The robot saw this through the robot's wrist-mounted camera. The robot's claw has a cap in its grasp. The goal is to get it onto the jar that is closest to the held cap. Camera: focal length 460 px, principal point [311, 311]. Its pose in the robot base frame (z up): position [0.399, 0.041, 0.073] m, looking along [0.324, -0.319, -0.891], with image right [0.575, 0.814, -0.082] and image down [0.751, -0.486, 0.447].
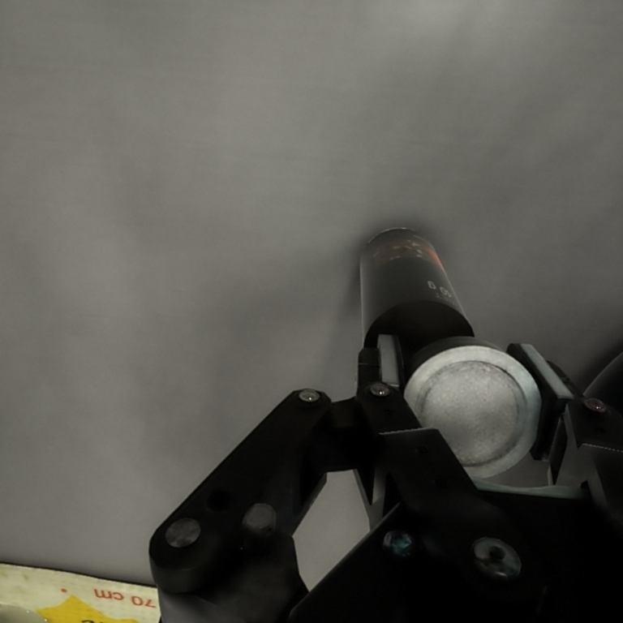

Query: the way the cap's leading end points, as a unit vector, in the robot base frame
[0.24, -0.18, -0.96]
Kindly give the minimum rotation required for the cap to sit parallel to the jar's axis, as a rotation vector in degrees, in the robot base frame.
[10, 14, 0]
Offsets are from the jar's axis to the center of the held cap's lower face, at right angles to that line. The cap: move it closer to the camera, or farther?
Closer
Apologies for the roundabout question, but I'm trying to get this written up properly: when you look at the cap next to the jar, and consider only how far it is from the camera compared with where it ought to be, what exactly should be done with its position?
Move it closer to the camera
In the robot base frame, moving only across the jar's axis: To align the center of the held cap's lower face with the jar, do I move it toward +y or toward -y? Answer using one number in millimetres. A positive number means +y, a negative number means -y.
-6.8
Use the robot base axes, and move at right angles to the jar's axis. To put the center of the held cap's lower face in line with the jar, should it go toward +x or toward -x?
-x
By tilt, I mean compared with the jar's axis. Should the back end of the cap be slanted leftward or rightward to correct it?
It should be slanted leftward.
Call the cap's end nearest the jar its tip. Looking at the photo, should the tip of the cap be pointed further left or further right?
It should be pointed further right.
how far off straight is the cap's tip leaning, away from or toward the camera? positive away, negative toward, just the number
+16°
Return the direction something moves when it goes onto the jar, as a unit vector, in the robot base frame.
[0.00, 0.00, -1.00]
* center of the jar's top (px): [418, 350]
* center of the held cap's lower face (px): [459, 399]
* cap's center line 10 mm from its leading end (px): [467, 411]
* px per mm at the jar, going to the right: 2.8
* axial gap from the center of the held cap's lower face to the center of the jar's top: 25.9 mm
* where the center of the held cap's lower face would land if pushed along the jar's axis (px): [444, 355]
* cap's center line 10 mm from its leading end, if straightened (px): [466, 420]
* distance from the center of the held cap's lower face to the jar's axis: 9.7 mm
